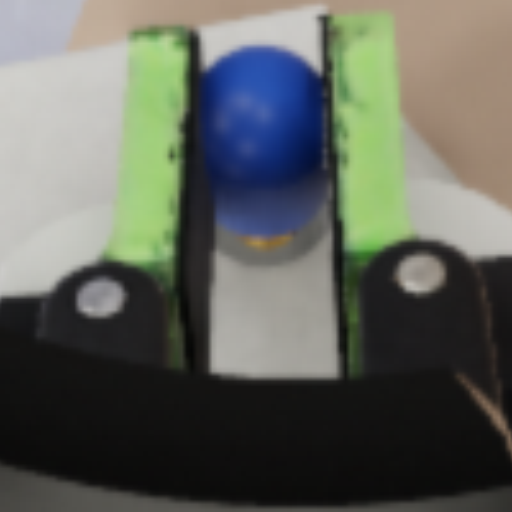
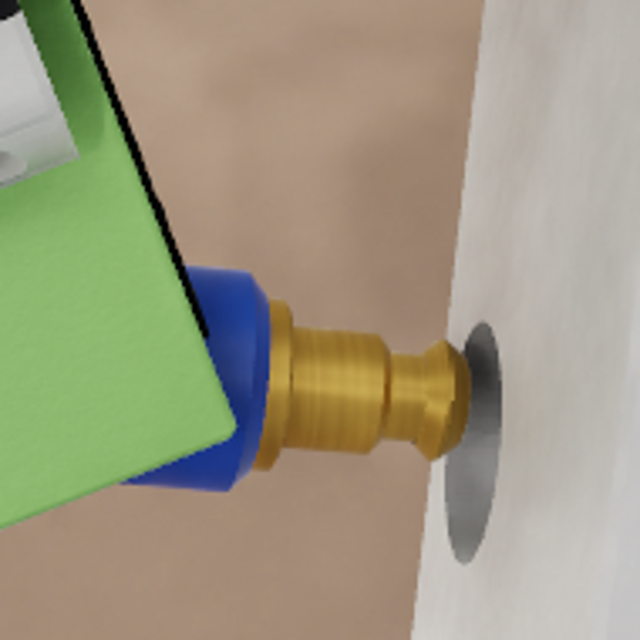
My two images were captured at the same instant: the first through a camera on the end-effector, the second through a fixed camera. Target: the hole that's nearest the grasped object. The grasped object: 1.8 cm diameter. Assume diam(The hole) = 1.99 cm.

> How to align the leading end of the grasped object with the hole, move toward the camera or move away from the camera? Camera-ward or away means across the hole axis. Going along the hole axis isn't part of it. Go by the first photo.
away

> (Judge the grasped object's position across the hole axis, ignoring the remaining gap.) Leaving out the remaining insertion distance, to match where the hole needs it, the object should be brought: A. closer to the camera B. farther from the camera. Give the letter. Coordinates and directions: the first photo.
B

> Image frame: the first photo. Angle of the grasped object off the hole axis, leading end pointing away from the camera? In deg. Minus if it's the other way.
1

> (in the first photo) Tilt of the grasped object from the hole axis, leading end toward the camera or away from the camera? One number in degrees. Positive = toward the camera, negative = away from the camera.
-1

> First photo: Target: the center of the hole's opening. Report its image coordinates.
[264, 197]

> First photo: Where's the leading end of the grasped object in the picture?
[265, 217]

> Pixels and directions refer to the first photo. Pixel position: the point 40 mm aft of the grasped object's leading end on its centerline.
[259, 103]

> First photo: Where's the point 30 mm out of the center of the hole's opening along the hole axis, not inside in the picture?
[265, 109]

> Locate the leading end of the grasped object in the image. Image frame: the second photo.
[460, 402]

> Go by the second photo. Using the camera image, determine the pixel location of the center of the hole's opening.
[472, 443]

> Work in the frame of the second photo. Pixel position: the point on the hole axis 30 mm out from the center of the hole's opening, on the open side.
[106, 414]

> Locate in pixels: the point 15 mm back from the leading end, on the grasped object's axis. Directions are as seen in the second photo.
[277, 385]

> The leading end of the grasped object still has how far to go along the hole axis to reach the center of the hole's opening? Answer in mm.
1.5 mm

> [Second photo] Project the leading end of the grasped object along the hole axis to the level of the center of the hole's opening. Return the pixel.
[478, 403]

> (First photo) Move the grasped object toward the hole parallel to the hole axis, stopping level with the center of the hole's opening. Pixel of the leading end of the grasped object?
[265, 220]
